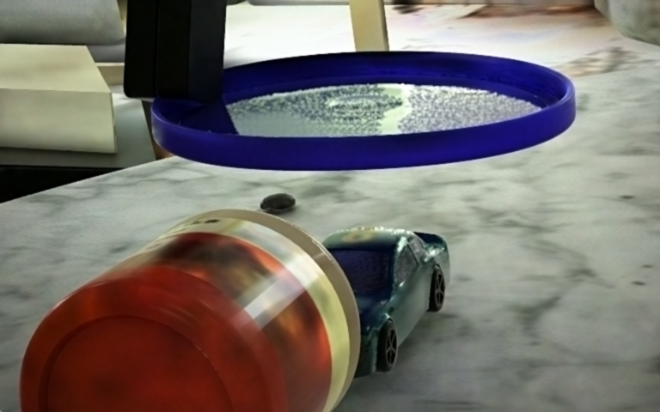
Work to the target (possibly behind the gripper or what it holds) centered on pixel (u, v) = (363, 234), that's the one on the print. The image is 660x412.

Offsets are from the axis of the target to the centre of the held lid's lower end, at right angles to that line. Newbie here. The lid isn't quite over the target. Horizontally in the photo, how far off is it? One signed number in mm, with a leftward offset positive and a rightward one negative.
-1.4 mm

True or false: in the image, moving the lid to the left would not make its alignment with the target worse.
True
